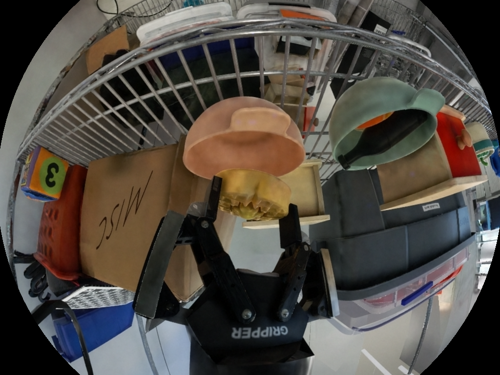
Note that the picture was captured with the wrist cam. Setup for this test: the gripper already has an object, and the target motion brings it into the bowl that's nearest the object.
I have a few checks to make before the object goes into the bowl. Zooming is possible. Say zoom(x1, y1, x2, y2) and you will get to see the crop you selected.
zoom(130, 50, 390, 310)
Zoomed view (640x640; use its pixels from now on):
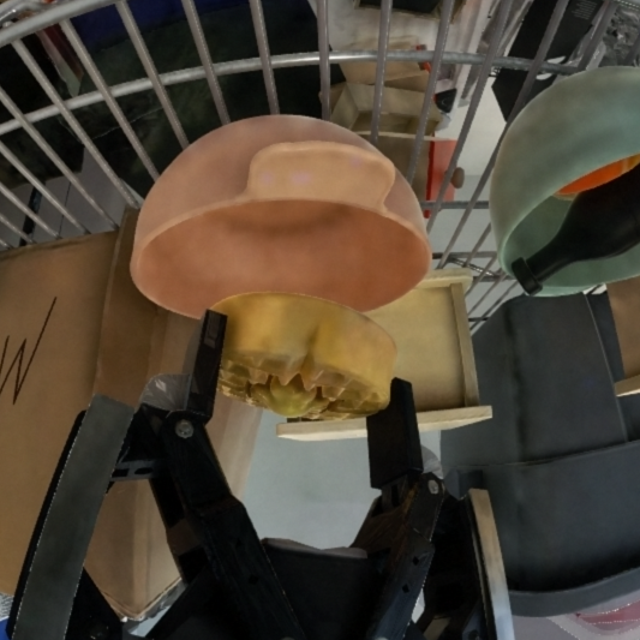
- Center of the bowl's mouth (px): [282, 281]
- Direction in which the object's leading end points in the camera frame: [0.18, -0.90, 0.40]
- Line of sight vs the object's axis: 66.0 degrees
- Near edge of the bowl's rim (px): [274, 200]
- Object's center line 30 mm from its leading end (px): [286, 413]
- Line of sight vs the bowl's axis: 66.8 degrees
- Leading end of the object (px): [300, 338]
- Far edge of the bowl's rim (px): [286, 324]
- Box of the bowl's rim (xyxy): [136, 201, 425, 324]
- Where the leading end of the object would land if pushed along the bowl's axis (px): [297, 281]
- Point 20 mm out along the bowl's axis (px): [284, 329]
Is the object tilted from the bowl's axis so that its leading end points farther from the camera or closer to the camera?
Farther
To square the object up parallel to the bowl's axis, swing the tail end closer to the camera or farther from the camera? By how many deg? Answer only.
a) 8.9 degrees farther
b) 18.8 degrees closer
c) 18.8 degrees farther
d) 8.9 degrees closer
a
